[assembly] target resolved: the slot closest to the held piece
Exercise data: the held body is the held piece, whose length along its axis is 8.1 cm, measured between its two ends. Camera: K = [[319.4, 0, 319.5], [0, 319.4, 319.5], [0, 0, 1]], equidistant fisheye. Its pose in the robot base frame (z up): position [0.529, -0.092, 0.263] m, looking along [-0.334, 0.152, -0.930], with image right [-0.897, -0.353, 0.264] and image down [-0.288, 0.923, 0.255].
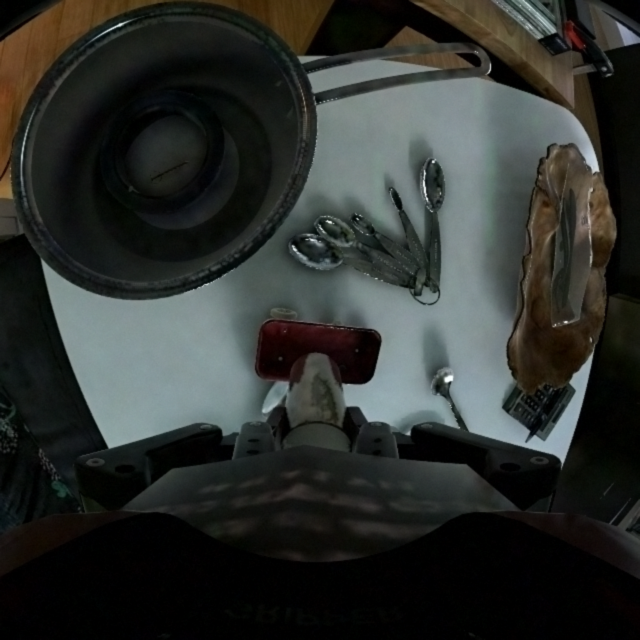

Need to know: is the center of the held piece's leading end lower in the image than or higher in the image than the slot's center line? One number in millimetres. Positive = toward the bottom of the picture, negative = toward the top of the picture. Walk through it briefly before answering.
Leading end at x=315, y=375, slot at x=321, y=355
Gap along the axis ≈ 34.2 mm
Pushed straight in, it lands at x=303, y=357
Its miss has a component of 0.1 px toward the bottom of the picture
Scale that way ≈ 1.22 px/mm
Offset = 0.1 / 1.22 = 0.1 mm
Answer: 0.1
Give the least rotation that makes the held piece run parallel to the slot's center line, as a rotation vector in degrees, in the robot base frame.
[5, -13, 0]
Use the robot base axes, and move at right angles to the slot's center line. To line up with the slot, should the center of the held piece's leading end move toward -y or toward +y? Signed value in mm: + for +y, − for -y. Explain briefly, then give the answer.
Move to the right ≈ 13.8 mm, along [-0.93, -0.37, 0.00]
Move toward the bottom of the picture ≈ 0.0 mm, along [-0.37, 0.93, 0.00]
y: 13.8 × -0.37 + 0.0 × 0.93 = -5.1 mm
Answer: -5.1
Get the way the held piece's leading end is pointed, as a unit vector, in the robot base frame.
[-0.23, -0.08, -0.97]
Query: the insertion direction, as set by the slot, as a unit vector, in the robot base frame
[0.00, 0.00, -1.00]
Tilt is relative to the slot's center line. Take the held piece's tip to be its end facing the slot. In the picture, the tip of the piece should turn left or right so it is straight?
left
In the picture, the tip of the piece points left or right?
right
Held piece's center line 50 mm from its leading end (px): x=315, y=415
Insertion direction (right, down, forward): [-0.26, -0.25, 0.93]
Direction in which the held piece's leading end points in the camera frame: [-0.02, -0.26, 0.97]
